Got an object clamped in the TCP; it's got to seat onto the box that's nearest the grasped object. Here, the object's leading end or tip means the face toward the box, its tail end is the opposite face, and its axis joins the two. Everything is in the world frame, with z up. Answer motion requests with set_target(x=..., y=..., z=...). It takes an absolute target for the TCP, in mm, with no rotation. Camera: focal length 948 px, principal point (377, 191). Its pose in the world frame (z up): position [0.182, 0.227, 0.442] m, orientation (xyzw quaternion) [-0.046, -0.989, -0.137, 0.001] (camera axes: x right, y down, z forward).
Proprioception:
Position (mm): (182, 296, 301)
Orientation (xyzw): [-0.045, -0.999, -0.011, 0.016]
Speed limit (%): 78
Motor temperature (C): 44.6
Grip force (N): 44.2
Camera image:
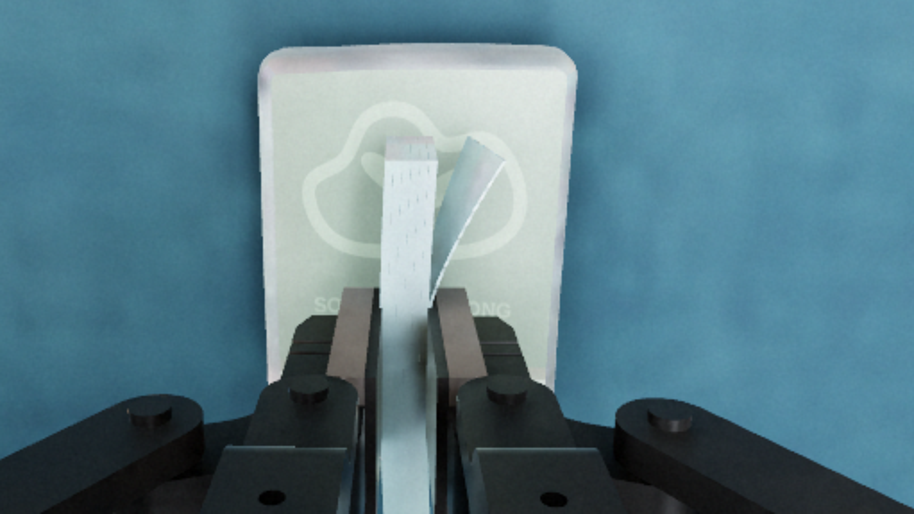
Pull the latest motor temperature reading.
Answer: 44.6 C

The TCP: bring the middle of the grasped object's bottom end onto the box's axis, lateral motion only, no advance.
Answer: set_target(x=181, y=285, z=301)
